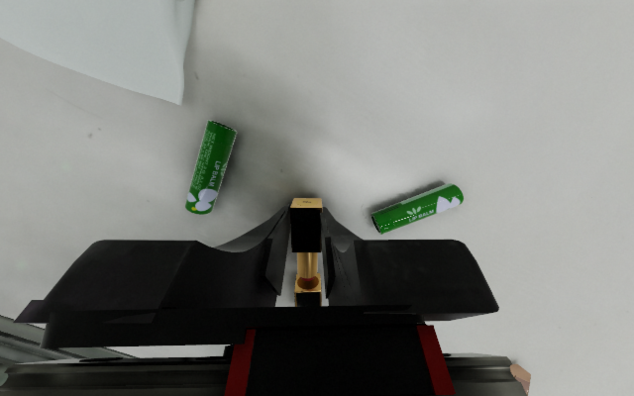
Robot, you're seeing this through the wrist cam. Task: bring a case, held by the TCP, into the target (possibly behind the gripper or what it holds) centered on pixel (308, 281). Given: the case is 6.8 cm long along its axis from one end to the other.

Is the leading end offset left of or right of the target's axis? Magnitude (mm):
left, 0.4 mm

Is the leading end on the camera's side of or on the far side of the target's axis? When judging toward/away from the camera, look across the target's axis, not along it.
camera's side

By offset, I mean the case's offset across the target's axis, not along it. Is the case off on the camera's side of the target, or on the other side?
the camera's side

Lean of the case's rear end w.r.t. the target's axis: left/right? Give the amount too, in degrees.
right, 1°
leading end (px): [307, 276]
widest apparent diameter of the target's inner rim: 22 px
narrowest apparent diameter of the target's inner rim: 15 px
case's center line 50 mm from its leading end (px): [307, 224]
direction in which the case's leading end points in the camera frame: [-0.01, 0.95, 0.30]
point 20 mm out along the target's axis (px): [307, 262]
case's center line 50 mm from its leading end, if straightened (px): [305, 223]
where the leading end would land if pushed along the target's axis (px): [307, 284]
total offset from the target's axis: 3.1 mm
